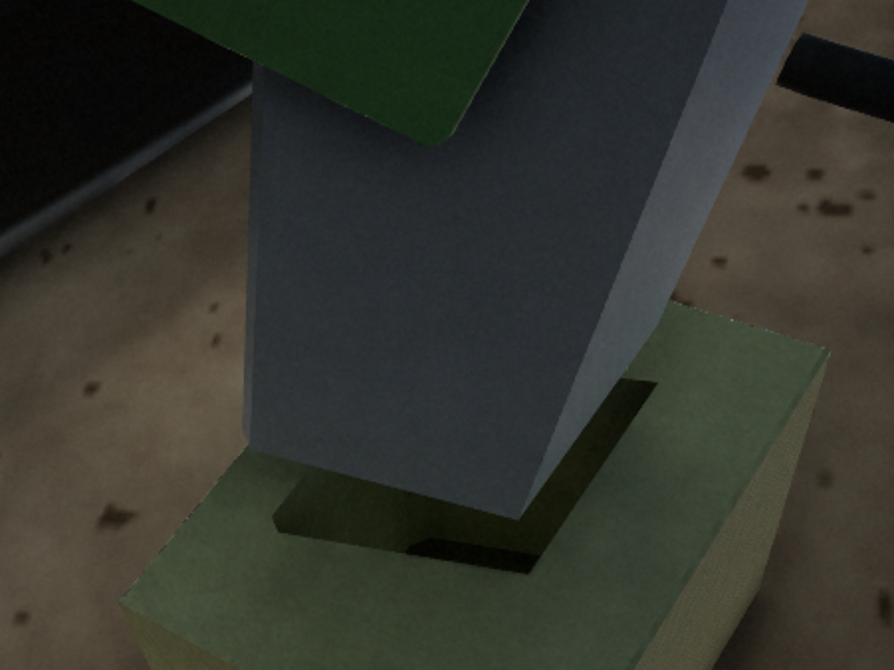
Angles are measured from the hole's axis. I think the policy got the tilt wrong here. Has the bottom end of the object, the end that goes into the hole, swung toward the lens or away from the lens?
away

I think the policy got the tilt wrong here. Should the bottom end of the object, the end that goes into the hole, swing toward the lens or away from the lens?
toward

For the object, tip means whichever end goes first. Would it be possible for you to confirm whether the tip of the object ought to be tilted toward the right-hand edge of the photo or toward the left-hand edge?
It ought to be tilted toward the right-hand edge.

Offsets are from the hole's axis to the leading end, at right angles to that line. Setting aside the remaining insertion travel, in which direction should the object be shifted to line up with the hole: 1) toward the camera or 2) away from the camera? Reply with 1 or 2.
2

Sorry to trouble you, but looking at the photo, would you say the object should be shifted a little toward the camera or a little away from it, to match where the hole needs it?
away

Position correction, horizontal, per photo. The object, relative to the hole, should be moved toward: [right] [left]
Right
